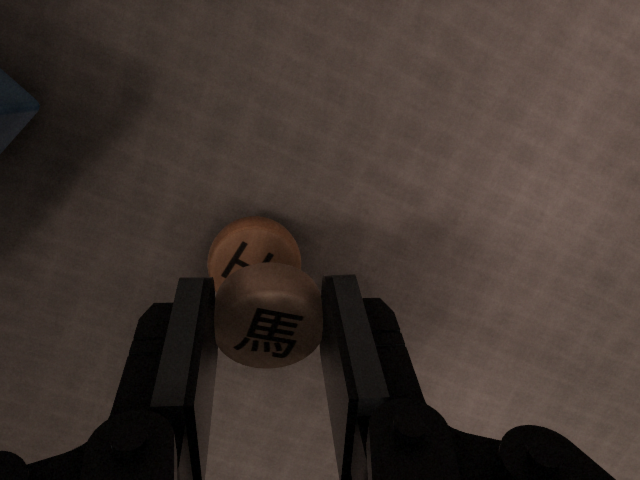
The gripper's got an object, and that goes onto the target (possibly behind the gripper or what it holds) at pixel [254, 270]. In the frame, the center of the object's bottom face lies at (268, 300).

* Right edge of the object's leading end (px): (321, 298)
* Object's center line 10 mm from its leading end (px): (269, 332)
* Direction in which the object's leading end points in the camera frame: [-0.09, -0.61, 0.79]
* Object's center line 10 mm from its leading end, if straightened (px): (269, 321)
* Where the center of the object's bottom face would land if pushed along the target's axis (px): (266, 268)
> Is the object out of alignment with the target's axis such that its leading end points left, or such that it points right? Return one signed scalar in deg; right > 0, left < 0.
+1
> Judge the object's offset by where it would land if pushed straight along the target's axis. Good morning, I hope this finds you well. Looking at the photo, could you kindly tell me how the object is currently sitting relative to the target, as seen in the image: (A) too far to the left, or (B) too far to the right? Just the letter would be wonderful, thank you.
B
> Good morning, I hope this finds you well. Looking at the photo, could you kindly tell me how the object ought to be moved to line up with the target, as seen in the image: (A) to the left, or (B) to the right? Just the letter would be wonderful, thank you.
A
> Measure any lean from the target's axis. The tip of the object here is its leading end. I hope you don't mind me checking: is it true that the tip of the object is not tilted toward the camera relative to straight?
No
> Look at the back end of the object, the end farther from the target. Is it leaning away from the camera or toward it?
Away
